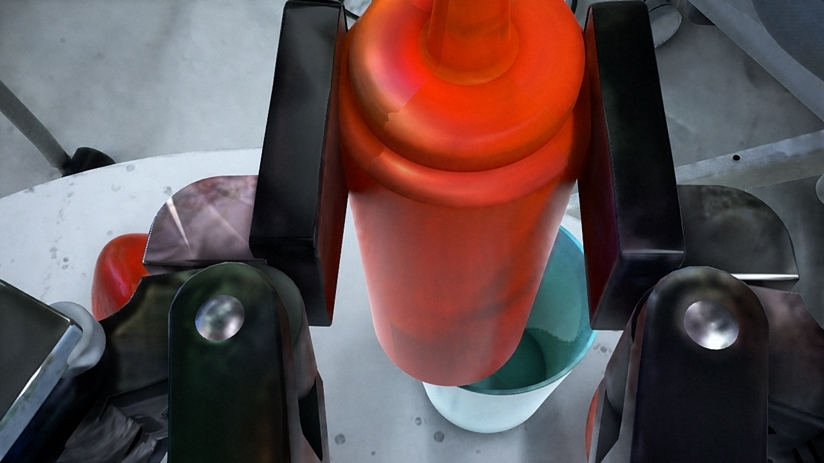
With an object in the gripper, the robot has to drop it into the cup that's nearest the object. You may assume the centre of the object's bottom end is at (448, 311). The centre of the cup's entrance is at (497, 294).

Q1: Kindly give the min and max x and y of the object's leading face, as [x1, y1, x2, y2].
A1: [372, 241, 524, 387]

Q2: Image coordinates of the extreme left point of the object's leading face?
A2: (373, 304)

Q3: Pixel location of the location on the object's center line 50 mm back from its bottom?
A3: (462, 228)

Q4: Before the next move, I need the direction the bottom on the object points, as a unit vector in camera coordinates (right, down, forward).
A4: [0.00, 0.37, 0.93]

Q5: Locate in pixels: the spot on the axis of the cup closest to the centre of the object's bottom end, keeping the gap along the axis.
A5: (498, 287)

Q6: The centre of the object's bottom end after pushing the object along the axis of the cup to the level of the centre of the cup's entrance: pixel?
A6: (448, 318)

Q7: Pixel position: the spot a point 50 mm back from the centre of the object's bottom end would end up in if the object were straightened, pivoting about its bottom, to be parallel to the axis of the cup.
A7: (448, 206)

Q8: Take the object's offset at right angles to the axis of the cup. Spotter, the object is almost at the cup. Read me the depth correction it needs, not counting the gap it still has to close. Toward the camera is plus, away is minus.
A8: -6.9 mm
